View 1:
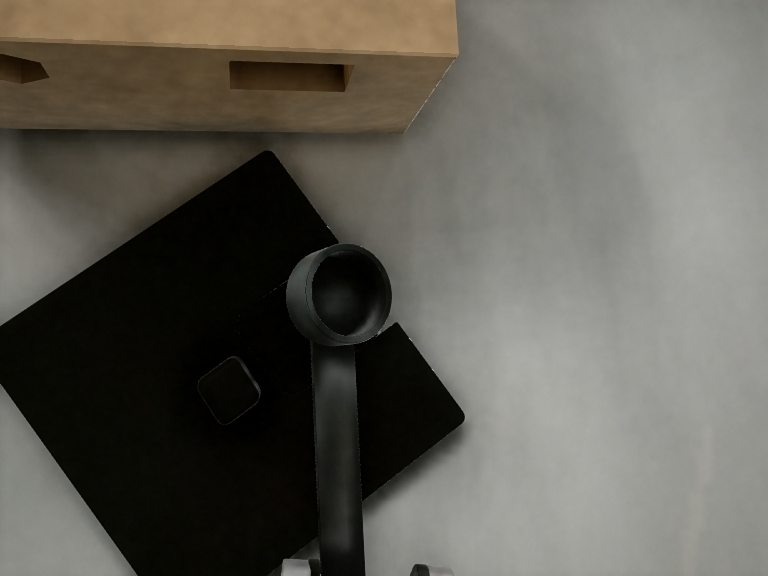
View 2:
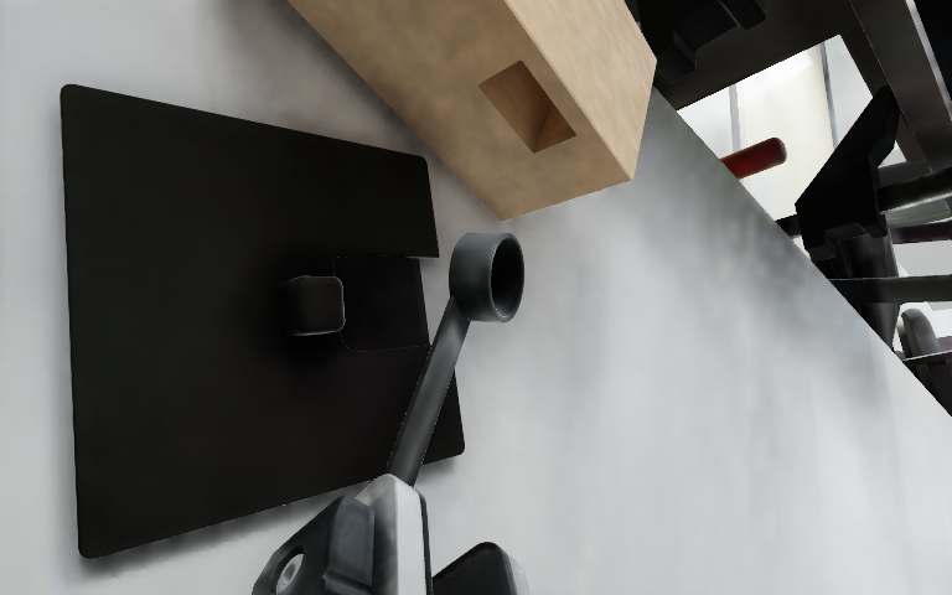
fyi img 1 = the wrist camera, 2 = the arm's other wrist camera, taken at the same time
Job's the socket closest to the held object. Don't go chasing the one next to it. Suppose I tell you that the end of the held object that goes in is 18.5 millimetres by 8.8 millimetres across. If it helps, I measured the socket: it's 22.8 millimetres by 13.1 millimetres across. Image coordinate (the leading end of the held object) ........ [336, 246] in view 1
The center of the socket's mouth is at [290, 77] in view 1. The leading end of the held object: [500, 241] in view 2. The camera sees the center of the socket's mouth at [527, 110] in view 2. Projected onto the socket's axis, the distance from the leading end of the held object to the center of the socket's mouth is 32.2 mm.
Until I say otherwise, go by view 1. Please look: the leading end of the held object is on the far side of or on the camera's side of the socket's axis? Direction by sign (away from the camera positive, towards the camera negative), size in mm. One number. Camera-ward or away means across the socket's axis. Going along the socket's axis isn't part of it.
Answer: 4.3
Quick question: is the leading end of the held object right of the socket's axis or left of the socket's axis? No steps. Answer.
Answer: Right
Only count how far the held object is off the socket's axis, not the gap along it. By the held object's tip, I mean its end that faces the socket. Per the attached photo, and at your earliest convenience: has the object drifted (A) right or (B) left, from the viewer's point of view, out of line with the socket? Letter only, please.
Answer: A
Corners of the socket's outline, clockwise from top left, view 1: [229, 60], [355, 64], [344, 92], [229, 89]
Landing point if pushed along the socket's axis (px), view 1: [329, 85]
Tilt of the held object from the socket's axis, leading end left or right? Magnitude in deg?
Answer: 1° left
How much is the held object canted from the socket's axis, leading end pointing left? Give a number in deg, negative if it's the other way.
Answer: 1
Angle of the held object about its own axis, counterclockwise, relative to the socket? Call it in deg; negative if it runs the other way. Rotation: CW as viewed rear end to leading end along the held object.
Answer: -20
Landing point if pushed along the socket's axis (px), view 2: [535, 139]
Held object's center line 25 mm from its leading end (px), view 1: [344, 377]
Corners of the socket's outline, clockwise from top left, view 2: [476, 85], [521, 59], [577, 135], [533, 153]
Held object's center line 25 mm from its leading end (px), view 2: [466, 342]
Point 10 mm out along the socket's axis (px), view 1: [292, 128]
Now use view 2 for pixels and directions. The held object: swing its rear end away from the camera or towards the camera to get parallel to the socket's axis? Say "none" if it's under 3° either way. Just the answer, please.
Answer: none
